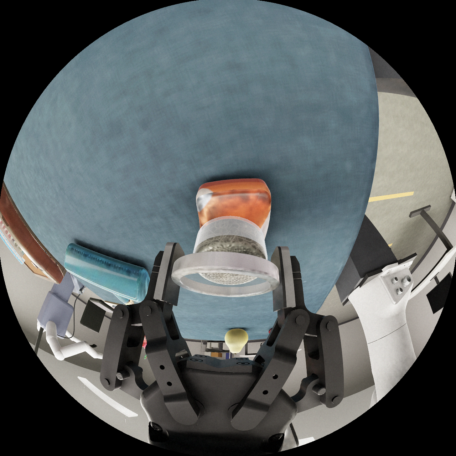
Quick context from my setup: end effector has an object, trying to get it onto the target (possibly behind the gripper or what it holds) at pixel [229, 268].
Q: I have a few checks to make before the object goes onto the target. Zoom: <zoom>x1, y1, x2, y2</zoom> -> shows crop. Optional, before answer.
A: <zoom>110, 150, 300, 340</zoom>
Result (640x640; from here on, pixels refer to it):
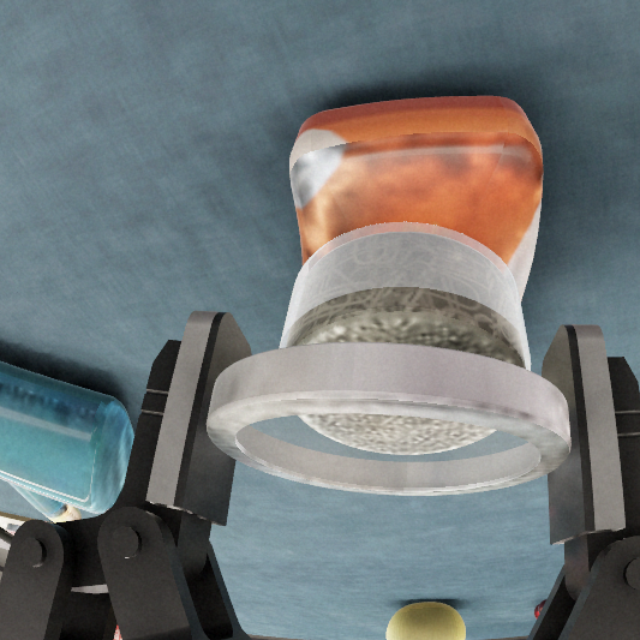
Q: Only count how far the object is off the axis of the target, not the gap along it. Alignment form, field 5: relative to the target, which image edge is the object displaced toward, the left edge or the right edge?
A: Left edge
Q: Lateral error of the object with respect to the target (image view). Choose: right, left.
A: Left
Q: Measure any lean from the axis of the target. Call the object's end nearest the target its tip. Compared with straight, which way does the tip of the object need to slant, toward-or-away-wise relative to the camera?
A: Away from the camera
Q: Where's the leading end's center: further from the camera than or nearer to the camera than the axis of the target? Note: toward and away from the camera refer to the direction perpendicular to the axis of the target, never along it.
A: nearer
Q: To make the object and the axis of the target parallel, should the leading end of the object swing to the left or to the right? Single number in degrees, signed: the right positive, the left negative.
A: -1
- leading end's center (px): [389, 420]
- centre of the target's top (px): [402, 400]
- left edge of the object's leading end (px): [221, 405]
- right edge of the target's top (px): [524, 403]
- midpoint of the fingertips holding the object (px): [393, 348]
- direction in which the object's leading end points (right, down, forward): [0.05, -0.81, 0.58]
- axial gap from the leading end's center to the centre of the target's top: 17.2 mm
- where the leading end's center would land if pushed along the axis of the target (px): [393, 346]
